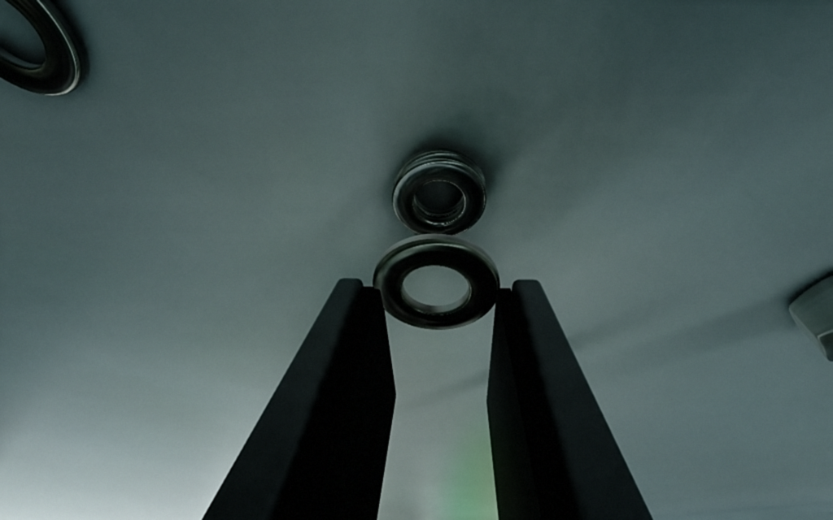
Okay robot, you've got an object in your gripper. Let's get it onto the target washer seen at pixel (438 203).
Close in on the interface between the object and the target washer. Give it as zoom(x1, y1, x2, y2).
zoom(340, 80, 630, 370)
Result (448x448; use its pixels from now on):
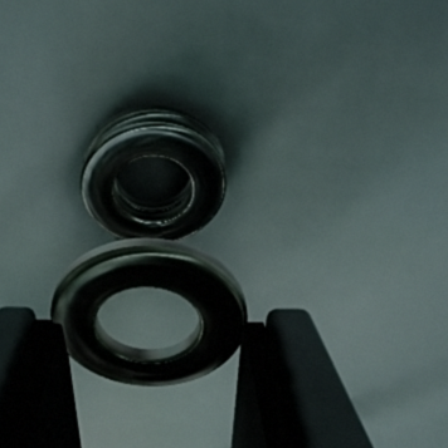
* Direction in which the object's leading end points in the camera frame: [0.07, -0.65, 0.75]
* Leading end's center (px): [148, 313]
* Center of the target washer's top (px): [152, 191]
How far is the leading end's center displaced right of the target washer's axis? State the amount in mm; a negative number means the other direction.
-1
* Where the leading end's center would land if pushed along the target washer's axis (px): [148, 187]
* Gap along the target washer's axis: 22 mm
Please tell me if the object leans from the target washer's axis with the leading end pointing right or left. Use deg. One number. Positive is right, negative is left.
1
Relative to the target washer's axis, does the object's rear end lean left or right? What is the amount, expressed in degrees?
1° left
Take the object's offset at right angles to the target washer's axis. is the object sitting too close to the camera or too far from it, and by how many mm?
too close to the camera, 1 mm
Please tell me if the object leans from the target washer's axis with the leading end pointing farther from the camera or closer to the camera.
Farther
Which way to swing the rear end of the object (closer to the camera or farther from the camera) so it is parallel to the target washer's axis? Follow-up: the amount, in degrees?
4° farther
